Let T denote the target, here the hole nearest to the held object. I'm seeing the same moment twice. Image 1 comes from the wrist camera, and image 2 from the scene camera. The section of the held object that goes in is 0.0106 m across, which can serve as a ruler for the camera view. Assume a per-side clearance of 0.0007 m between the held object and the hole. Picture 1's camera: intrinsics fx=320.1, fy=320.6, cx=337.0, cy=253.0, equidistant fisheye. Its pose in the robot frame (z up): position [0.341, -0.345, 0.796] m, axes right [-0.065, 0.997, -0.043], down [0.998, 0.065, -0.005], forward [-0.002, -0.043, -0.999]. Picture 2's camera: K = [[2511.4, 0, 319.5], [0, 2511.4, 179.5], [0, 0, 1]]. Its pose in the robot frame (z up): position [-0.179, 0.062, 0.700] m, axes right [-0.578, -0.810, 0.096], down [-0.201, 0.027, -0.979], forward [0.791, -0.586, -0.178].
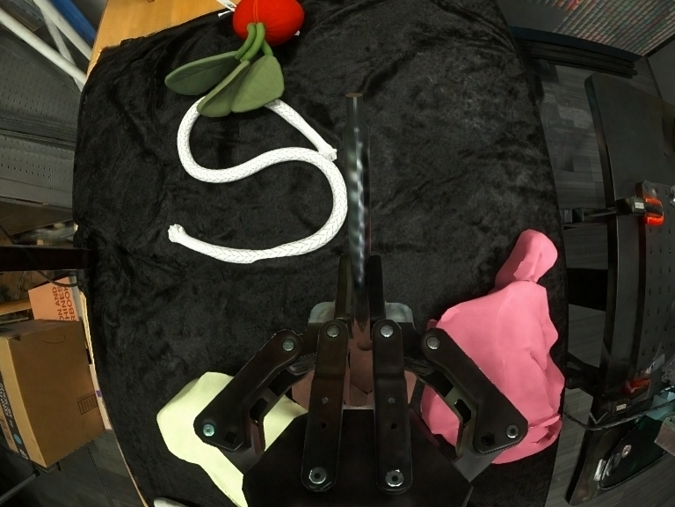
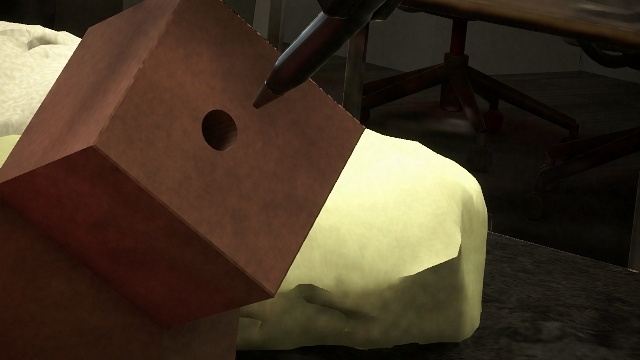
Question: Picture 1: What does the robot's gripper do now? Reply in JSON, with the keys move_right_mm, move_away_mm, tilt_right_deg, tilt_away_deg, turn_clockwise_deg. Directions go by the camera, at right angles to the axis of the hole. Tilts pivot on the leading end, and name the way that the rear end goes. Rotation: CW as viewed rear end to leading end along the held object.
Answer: {"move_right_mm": 3.1, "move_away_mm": 4.1, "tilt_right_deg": 4, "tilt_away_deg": 21, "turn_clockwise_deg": 0}
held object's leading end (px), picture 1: (362, 331)
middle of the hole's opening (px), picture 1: (365, 345)
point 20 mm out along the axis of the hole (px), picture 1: (368, 321)
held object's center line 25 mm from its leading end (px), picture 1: (361, 307)
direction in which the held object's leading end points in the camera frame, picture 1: [0.07, 0.73, 0.68]
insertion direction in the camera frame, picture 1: [-0.04, 0.92, 0.39]
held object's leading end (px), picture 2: (255, 105)
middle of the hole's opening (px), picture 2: (219, 130)
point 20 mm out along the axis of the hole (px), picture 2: (258, 115)
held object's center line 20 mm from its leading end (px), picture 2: (295, 66)
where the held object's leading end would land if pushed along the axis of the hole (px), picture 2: (227, 116)
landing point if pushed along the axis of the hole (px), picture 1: (360, 348)

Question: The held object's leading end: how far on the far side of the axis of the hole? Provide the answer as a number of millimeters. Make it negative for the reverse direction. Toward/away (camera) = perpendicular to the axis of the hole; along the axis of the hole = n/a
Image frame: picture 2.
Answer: 4.3
